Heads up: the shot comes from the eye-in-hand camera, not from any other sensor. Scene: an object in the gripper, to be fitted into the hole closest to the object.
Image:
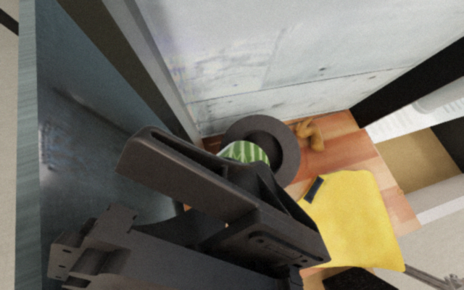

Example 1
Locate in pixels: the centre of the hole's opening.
(255, 155)
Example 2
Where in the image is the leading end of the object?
(243, 164)
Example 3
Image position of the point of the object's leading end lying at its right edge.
(269, 166)
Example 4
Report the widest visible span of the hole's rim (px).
52
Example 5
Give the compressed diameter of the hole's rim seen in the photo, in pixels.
50
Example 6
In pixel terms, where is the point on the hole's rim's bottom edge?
(255, 180)
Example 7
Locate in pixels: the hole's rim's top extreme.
(255, 129)
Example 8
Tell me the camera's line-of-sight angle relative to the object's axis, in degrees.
31
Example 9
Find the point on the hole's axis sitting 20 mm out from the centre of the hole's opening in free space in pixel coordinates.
(252, 156)
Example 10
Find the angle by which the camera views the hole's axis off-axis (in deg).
12
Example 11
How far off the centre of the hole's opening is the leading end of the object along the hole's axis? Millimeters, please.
Can't tell exactly when looking along the axis: about 6 to 26 mm. A side view would settle it.
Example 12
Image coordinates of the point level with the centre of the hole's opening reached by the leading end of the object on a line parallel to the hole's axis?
(246, 163)
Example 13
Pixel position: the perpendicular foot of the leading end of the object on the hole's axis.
(253, 156)
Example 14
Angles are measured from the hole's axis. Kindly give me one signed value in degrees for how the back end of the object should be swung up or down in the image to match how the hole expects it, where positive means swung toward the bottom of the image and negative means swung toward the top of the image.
-17°
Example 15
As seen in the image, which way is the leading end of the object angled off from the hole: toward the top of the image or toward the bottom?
top
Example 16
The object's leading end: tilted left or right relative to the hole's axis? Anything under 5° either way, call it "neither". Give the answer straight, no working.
neither
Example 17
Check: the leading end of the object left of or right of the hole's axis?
Left
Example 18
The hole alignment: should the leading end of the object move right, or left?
Right
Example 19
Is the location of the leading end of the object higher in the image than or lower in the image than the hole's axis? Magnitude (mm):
11.2 mm lower
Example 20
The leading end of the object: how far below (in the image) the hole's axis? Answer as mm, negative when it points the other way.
11.2
